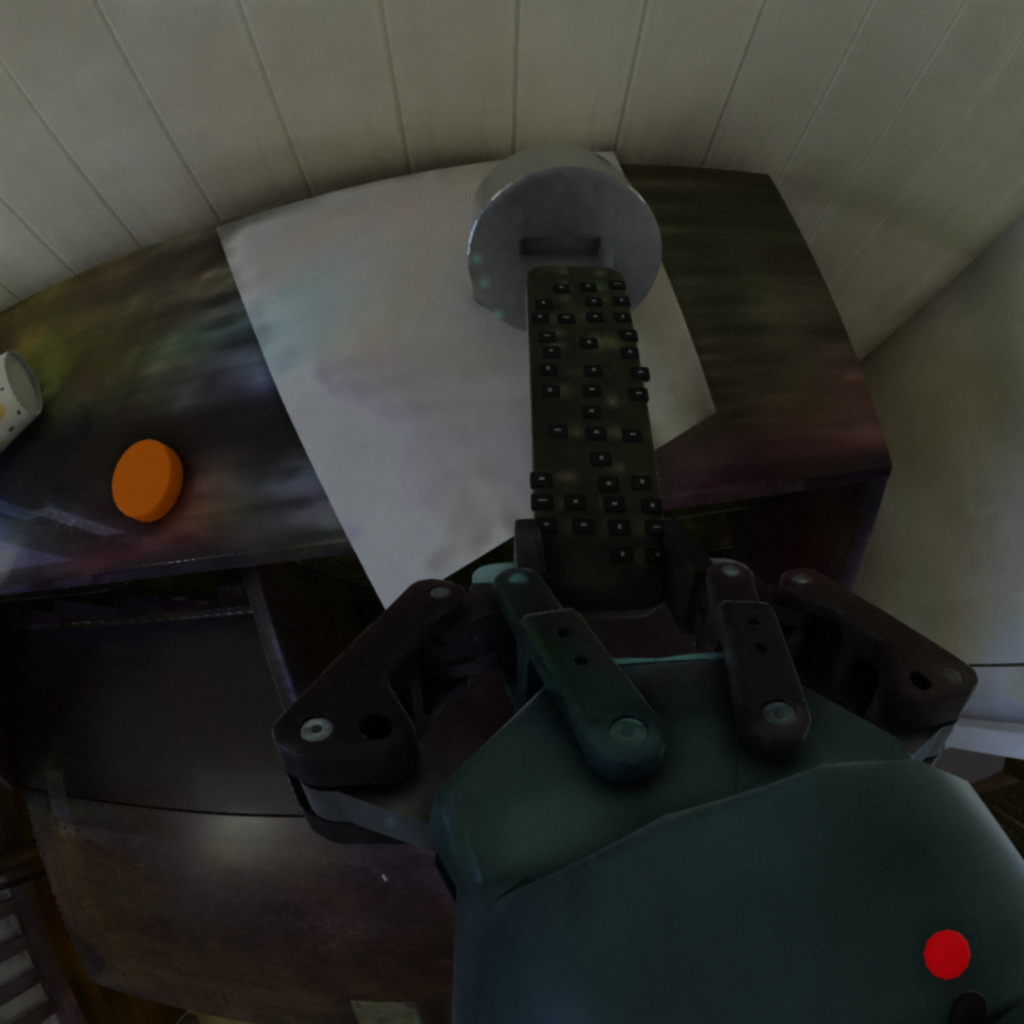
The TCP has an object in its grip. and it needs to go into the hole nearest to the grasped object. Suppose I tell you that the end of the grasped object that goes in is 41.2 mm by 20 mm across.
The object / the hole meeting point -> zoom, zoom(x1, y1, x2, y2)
zoom(380, 140, 890, 650)
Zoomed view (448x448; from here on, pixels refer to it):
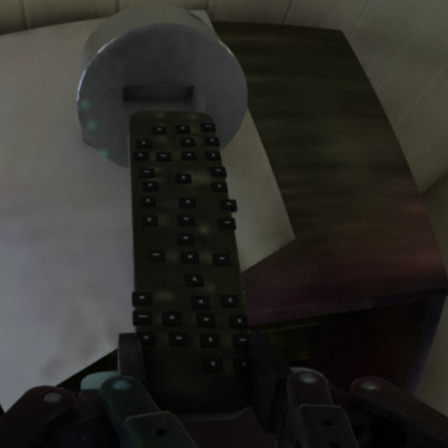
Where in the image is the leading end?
(169, 122)
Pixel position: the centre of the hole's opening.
(164, 104)
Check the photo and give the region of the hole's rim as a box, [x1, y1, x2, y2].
[121, 84, 207, 124]
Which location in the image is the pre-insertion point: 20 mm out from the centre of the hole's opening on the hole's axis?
(169, 121)
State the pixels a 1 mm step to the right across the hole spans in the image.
1.9
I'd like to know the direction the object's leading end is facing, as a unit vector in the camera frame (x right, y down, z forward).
[-0.01, -0.92, 0.38]
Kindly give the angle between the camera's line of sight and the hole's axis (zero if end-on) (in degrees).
26
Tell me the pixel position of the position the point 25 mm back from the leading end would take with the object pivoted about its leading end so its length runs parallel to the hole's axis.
(177, 147)
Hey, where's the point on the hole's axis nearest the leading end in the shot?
(170, 122)
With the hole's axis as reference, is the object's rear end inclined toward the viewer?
No
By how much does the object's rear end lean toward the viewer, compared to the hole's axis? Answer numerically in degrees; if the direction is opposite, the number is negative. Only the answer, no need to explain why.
-14
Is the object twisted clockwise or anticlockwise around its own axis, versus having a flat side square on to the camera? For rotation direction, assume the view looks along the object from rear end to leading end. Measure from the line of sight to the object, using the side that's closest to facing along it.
Clockwise
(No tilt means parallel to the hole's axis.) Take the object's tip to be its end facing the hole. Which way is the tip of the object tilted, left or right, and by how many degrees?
Right, 8 degrees
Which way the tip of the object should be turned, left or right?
It should be turned to the left.
